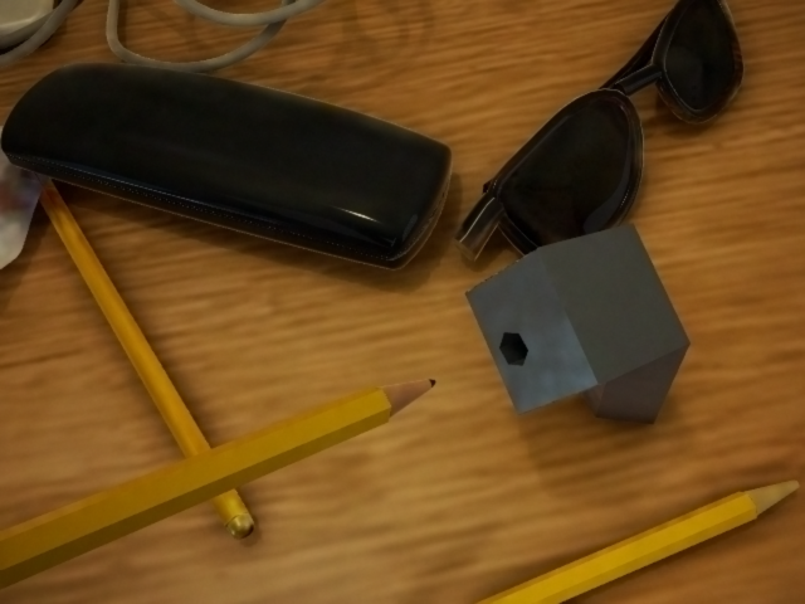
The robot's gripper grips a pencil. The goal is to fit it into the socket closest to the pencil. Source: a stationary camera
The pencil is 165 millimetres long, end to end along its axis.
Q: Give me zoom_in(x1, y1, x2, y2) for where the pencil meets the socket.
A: zoom_in(260, 230, 560, 530)
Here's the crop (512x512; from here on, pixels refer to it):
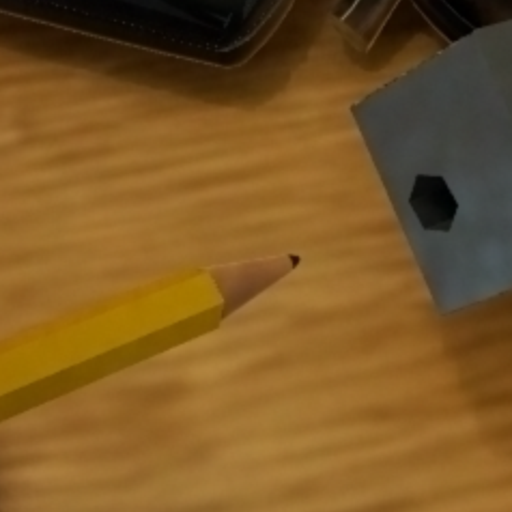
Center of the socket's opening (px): (433, 203)
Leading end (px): (298, 258)
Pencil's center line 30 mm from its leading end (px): (87, 345)
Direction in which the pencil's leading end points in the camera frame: [0.77, -0.24, 0.59]
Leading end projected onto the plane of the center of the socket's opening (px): (441, 204)
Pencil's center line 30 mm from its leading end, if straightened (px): (91, 336)
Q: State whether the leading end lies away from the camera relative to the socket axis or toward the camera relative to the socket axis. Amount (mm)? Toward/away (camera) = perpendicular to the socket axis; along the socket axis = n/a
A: Toward, 1.4 mm
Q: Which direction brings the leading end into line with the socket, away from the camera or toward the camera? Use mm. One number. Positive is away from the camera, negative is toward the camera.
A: +1.4
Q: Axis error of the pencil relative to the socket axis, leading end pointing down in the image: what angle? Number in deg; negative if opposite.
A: -1
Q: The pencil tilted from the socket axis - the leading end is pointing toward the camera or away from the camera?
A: Toward
